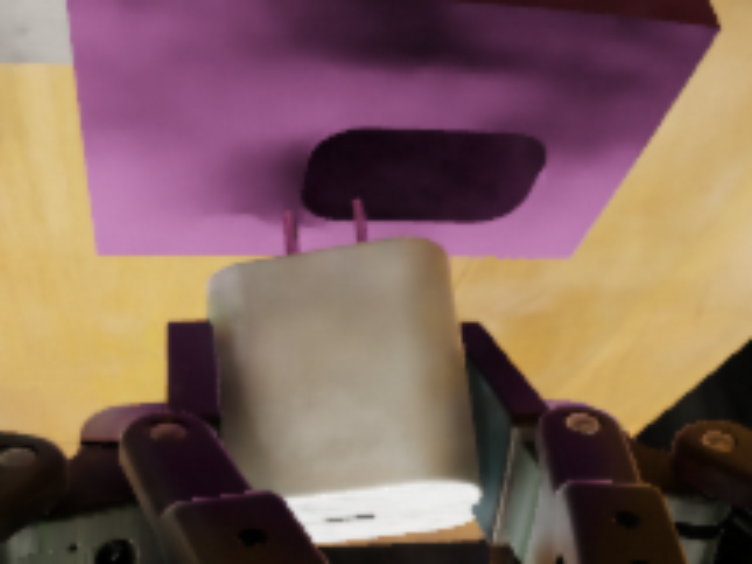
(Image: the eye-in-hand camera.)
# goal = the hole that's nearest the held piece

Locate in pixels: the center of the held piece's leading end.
[324, 209]
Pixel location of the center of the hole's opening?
[423, 179]
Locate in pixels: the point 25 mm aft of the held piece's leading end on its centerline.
[335, 332]
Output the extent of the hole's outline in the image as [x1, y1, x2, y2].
[302, 127, 546, 223]
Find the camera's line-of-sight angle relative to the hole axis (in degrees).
57
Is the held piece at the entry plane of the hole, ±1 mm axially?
no
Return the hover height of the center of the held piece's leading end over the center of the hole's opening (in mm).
8
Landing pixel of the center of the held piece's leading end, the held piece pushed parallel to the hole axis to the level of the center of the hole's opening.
[320, 172]
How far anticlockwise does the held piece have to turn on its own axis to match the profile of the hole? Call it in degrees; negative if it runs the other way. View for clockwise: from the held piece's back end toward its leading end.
-19
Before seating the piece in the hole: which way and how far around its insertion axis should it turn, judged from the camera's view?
clockwise 19°
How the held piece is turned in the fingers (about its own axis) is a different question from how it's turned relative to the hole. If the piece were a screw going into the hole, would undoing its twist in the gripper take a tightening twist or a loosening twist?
It would take a tightening twist of 20 degrees.
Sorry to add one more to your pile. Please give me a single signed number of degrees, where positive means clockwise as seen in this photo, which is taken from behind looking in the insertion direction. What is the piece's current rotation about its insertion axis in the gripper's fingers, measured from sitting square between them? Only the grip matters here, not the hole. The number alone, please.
-20
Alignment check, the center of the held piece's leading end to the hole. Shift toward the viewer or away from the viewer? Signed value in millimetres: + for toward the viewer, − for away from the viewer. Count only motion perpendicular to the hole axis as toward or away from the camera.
-6
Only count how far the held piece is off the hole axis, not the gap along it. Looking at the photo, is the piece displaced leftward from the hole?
Yes
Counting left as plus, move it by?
-19 mm
